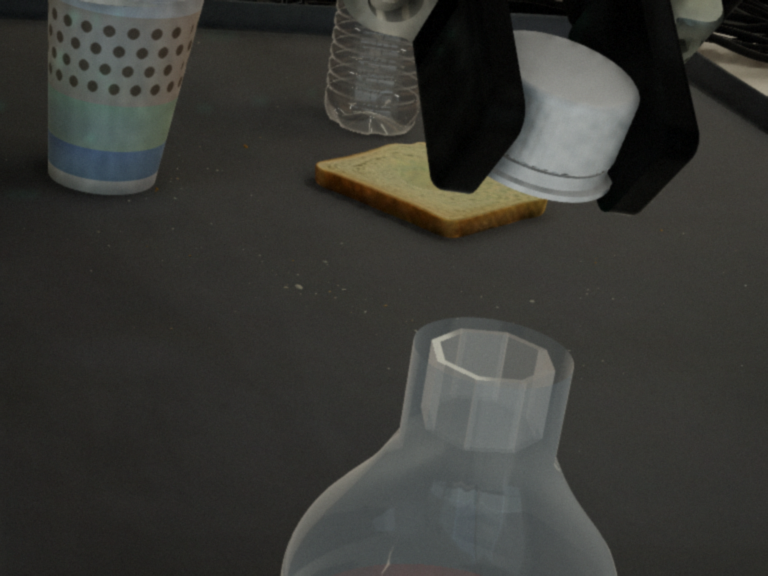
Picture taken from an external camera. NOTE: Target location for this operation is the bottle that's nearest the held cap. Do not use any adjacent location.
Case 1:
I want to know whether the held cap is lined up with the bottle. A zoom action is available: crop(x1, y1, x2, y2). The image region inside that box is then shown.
crop(300, 10, 760, 470)
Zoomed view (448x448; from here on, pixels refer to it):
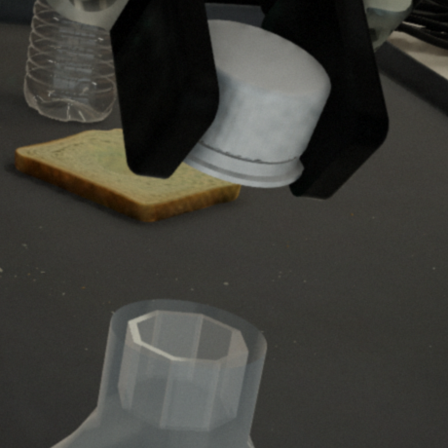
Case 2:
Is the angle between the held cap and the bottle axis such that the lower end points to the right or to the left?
left
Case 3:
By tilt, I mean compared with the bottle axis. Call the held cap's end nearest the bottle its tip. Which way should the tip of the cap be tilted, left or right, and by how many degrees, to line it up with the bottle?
Right, 11 degrees
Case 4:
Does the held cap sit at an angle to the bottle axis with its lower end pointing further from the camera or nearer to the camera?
further
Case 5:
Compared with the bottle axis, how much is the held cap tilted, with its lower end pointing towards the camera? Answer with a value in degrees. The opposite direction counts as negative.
-9
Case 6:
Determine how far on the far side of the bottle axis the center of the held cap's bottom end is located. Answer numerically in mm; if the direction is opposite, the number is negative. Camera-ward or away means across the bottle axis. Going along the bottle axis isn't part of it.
-0.1
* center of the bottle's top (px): (188, 336)
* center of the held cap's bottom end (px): (223, 143)
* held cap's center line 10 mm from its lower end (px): (244, 90)
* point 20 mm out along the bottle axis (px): (207, 229)
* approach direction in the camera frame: [-0.13, 0.91, 0.38]
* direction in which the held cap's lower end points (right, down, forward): [-0.29, 0.80, 0.52]
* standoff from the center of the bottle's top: 35.4 mm
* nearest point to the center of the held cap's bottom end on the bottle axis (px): (222, 142)
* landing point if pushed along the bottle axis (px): (188, 336)
